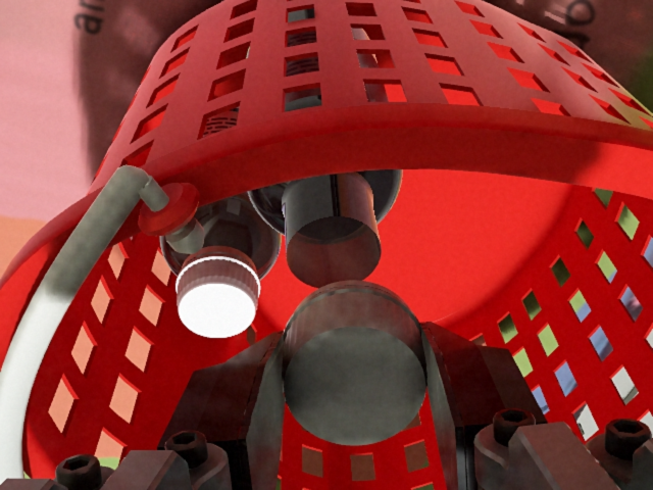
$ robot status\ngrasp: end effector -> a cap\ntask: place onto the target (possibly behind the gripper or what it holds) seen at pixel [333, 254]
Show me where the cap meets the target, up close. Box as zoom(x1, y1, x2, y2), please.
zoom(170, 100, 540, 470)
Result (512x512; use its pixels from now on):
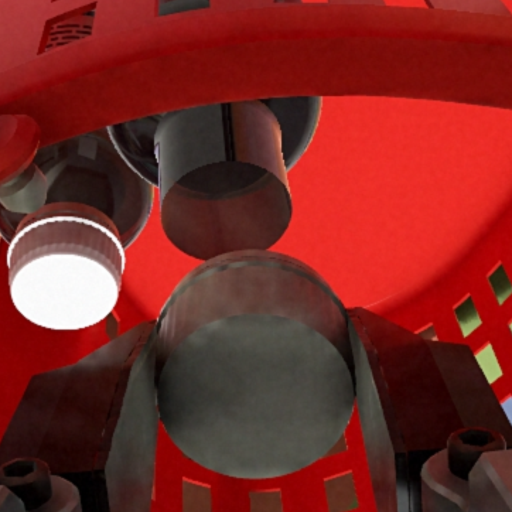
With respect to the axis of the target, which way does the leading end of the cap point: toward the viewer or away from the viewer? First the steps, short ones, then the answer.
If it were straight, the cap would be seen about 47° from end-on
It's seen about 31° from end-on
Its rear end leans 47 - 31 = 16° toward the viewer, so its leading end points away from the viewer
=> away
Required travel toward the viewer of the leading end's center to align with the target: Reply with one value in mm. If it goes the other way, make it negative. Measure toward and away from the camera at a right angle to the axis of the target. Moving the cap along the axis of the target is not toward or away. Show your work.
Leading end at [252, 330], target at [226, 213]
Gap along the axis ≈ 18.7 mm
Pushed straight on, it lands at [241, 250]
Its miss has a component of 37.9 px away from the viewer
Scale that way ≈ 4.5 px/mm
Offset = 37.9 / 4.5 = 8.4 mm
=> +8.4
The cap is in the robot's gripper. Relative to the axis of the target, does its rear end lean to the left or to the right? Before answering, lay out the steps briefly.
Leading end at [252, 330]
10 mm back along its center line: [254, 365]
If it were straight, that would be at [259, 379]
The difference has a component of 3.7 px to the left
At about 6.77 px/mm, that's 3.7 / 6.77 = 0.5 mm
Its rear end leans asin(0.5 / 10) = 3° that way, so its leading end points to the right
=> left
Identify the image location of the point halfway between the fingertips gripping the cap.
[253, 333]
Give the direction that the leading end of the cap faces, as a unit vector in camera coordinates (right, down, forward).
[0.01, -0.40, 0.92]
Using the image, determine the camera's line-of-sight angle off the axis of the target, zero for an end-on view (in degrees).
40°
